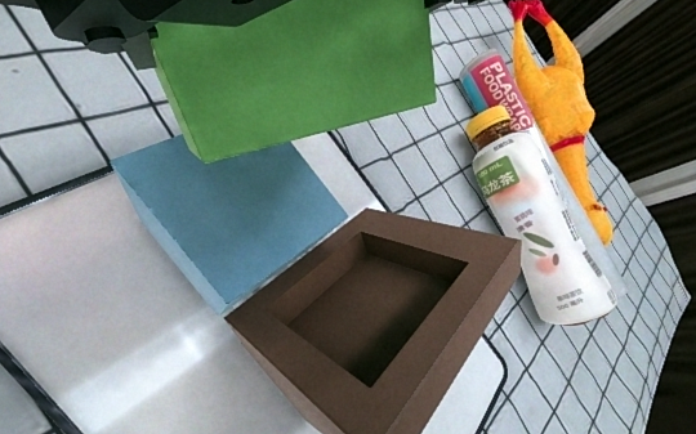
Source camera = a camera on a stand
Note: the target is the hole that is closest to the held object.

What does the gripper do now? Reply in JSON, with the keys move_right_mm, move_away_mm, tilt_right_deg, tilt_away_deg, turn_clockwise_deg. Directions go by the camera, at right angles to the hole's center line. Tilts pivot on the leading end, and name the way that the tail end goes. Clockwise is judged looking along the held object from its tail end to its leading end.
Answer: {"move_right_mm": 4.1, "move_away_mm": -2.3, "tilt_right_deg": -4, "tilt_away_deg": -7, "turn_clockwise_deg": -15}
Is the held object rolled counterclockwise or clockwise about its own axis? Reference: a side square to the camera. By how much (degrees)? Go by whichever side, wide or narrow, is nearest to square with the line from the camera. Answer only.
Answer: 19 degrees counterclockwise
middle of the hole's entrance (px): (363, 286)
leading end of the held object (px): (297, 131)
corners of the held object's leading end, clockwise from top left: (190, 152), (339, 114), (438, 102), (205, 168)
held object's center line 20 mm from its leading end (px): (280, 70)
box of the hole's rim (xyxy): [264, 231, 469, 388]
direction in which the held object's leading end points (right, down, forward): [0.20, 0.88, 0.43]
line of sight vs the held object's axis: 86 degrees
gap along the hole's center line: 80 mm
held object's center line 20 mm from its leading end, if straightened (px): (276, 71)
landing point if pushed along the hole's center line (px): (354, 286)
